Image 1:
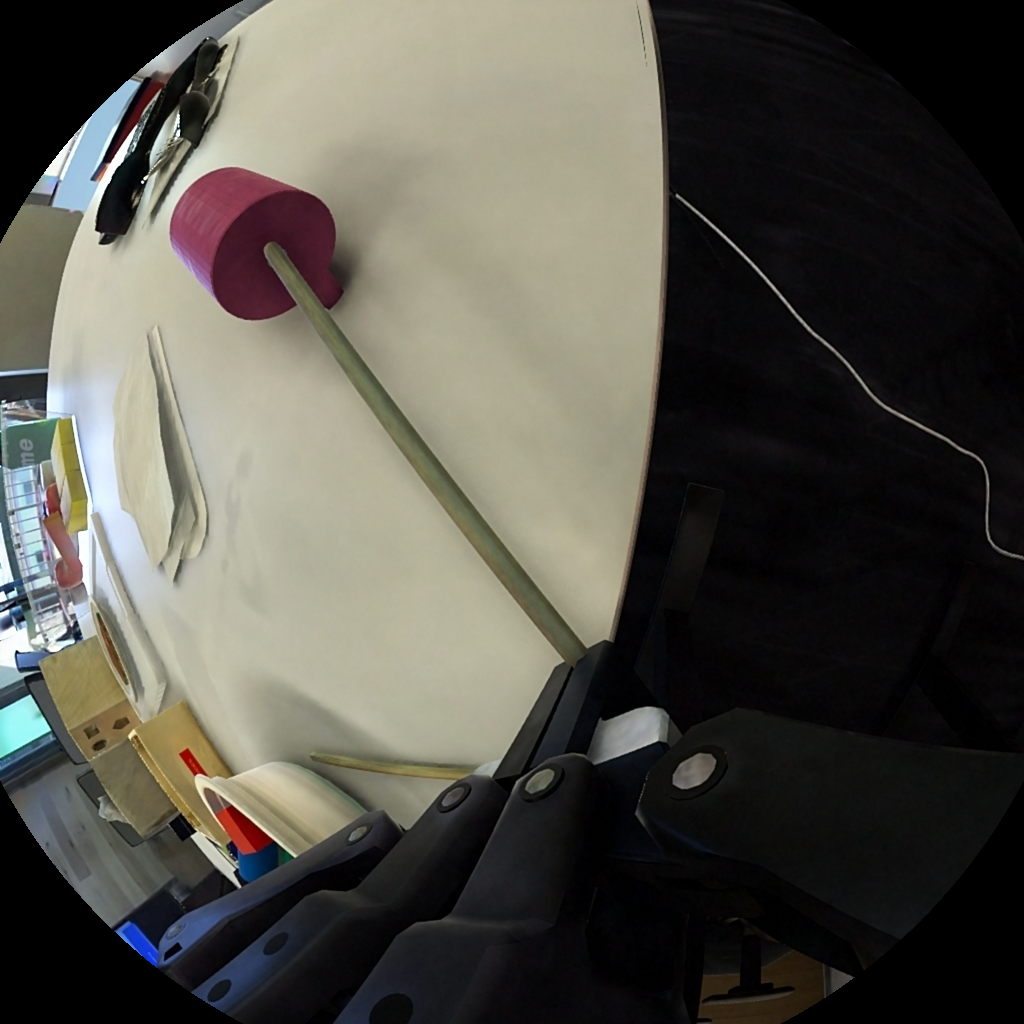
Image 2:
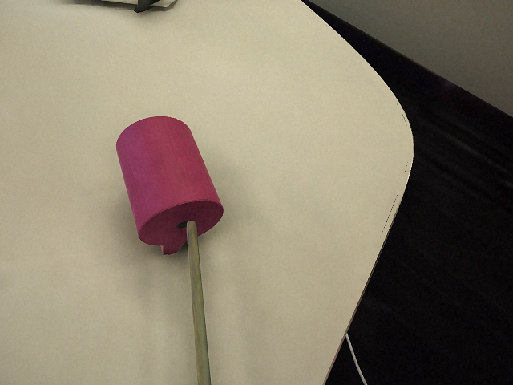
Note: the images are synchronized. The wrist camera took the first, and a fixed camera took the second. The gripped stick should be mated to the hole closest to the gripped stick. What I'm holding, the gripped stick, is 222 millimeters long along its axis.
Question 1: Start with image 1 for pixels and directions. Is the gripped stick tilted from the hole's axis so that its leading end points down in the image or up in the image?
Up
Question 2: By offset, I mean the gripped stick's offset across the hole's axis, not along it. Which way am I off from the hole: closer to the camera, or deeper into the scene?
Closer to the camera.
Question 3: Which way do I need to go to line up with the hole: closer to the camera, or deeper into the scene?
Deeper into the scene.
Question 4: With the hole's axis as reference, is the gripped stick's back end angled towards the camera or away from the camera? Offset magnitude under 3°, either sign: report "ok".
Away
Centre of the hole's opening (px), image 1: (277, 258)
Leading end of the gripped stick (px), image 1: (269, 246)
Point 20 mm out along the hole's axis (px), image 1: (310, 282)
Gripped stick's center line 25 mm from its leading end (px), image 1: (304, 297)
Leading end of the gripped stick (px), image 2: (191, 221)
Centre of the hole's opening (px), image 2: (183, 224)
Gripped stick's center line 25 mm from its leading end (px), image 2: (195, 275)
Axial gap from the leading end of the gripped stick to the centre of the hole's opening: 2.4 mm
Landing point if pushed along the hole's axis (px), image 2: (189, 217)
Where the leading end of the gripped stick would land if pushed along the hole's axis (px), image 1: (266, 244)
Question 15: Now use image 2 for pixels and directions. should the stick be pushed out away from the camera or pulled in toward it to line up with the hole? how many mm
pushed out away from the camera, 5.5 mm
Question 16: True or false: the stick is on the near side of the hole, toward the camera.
True
